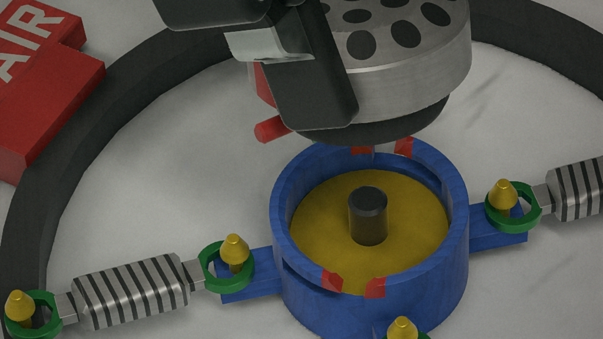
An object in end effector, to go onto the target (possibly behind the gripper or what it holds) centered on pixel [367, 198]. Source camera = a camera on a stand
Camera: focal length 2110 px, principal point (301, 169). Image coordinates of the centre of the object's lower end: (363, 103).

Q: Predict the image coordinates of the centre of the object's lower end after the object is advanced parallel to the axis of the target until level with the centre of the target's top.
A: (368, 198)

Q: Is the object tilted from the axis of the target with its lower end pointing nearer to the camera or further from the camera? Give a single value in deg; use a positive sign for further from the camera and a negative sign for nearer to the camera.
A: -18

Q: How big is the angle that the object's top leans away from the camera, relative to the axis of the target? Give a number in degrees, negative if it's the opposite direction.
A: 18

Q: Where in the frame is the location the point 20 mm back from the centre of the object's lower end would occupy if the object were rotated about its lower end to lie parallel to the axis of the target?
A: (360, 55)

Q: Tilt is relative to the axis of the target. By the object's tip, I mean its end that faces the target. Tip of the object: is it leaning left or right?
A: Right.

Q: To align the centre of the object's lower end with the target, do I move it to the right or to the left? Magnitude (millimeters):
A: 0 mm

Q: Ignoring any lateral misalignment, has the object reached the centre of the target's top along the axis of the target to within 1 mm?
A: No

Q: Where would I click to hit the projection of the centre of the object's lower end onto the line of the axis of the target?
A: (362, 103)

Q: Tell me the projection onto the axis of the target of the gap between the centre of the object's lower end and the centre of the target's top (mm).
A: 44
